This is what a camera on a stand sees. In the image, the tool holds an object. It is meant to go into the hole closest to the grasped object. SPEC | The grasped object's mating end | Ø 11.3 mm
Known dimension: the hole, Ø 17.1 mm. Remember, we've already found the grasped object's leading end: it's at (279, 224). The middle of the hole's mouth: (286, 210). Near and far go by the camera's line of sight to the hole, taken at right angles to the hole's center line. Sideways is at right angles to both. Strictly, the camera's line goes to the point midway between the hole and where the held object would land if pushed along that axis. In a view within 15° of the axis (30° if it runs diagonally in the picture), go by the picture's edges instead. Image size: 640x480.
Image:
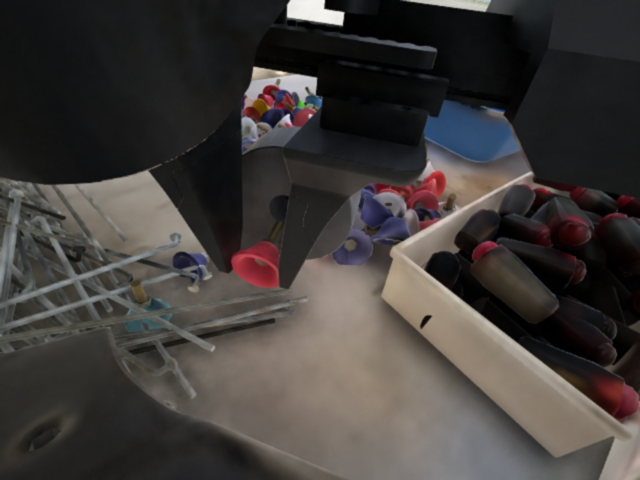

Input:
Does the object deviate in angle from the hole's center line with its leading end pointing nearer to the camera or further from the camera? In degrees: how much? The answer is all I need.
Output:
Nearer, 6°

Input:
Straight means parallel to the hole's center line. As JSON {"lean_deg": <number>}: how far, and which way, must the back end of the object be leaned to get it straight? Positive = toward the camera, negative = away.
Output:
{"lean_deg": 6}

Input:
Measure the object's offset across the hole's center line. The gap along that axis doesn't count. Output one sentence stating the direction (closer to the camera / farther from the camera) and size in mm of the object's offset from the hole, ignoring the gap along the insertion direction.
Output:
The object is 4.8 mm farther from the camera.

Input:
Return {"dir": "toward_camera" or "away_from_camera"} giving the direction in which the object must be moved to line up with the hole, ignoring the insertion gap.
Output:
{"dir": "toward_camera"}

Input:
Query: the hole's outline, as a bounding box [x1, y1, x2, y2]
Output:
[269, 195, 303, 225]

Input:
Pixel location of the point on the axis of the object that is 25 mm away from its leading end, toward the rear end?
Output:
(259, 265)

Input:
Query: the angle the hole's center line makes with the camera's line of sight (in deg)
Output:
41°

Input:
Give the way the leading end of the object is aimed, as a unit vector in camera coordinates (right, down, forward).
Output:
[0.25, -0.72, 0.65]

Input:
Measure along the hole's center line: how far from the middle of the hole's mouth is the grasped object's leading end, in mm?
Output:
4.9 mm

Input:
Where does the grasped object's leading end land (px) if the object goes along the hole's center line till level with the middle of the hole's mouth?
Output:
(283, 218)

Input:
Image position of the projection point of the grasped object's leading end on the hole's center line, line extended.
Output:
(282, 217)

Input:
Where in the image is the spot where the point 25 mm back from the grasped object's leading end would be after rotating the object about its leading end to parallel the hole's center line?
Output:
(257, 260)
